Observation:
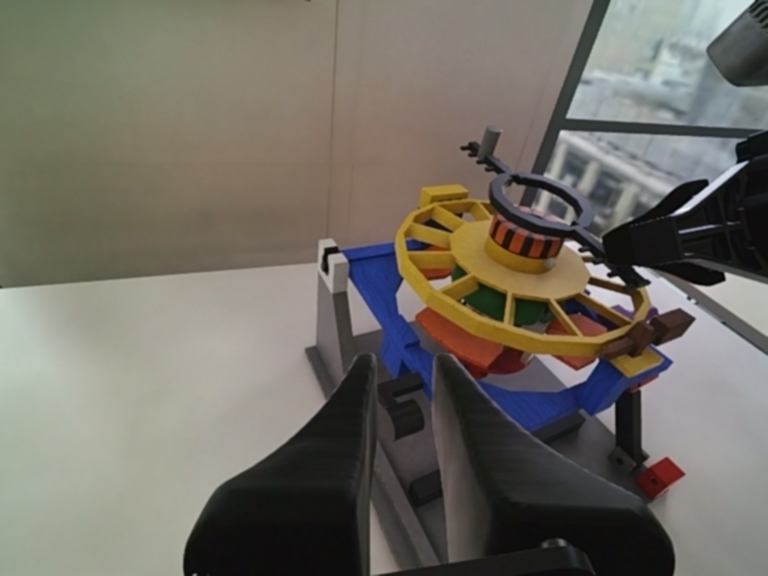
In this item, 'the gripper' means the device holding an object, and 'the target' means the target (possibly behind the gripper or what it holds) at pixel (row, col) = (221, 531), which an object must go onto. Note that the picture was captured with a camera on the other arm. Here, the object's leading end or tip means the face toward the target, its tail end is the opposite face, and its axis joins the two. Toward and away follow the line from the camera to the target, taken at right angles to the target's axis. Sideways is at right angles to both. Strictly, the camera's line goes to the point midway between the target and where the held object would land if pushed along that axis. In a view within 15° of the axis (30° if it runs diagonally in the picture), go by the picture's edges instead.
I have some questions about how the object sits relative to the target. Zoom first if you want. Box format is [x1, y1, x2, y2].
[410, 40, 750, 380]
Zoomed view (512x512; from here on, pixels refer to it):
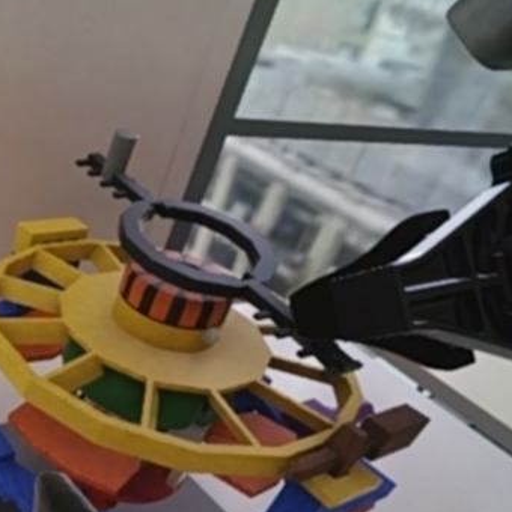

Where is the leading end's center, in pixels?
(192, 250)

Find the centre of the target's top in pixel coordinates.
(182, 273)

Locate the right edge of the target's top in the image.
(237, 290)

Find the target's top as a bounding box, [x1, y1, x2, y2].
[130, 249, 236, 301]

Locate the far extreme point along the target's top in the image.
(190, 254)

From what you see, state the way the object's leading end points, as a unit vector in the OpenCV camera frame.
[-0.15, 0.71, 0.69]

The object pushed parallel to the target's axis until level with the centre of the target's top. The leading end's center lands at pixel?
(183, 274)

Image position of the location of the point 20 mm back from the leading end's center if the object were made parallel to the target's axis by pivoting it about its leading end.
(205, 217)

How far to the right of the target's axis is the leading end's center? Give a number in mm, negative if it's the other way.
0

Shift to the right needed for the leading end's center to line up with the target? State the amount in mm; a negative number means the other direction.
0

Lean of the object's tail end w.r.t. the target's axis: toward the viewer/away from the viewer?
toward

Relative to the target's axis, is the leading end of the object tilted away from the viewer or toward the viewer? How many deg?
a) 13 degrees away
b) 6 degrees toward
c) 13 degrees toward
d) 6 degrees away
d

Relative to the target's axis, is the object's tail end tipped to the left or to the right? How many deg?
4 degrees right

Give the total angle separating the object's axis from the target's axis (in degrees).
7
